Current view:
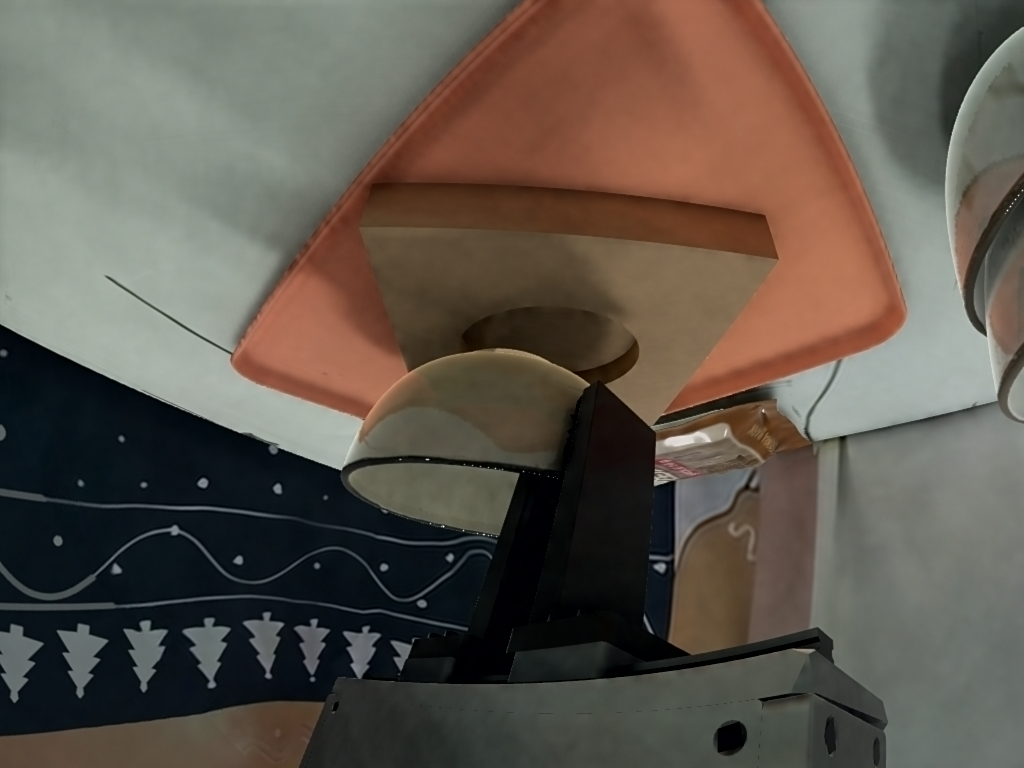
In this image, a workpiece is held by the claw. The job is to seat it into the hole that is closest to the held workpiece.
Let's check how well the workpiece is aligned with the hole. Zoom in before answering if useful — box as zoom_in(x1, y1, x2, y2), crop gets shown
zoom_in(250, 180, 730, 660)
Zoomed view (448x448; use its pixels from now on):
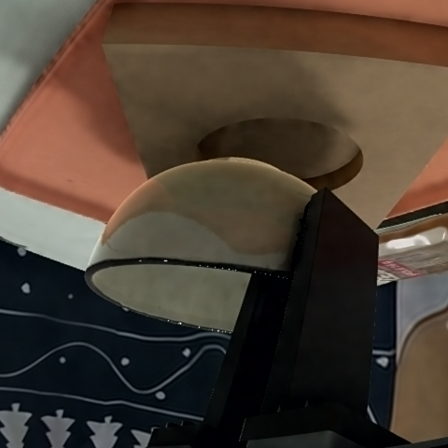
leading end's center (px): [241, 183]
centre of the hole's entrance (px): [278, 164]
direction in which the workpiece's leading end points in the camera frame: [0.11, -0.89, 0.45]
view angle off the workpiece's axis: 62°
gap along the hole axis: 7 mm
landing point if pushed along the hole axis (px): [242, 168]

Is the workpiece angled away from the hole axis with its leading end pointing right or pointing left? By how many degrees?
4° right

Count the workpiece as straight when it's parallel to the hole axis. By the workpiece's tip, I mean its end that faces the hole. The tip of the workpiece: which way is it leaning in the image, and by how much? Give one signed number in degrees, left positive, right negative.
-4°

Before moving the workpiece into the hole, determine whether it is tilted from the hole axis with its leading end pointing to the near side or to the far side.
far side

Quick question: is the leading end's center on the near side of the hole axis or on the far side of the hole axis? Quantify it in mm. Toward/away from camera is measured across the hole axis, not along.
6 mm to the far side

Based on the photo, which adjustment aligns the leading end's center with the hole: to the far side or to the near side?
near side
